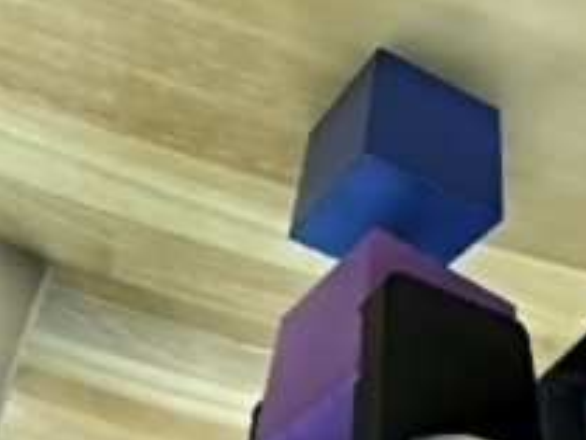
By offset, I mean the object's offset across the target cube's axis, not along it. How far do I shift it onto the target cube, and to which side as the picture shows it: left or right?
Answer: 1.6 mm to the left
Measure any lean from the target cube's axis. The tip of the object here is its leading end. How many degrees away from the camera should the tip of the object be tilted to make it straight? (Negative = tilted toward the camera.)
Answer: -8°
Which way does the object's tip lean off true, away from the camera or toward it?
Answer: Away
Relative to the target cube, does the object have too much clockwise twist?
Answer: Yes.
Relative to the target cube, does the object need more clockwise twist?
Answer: No.
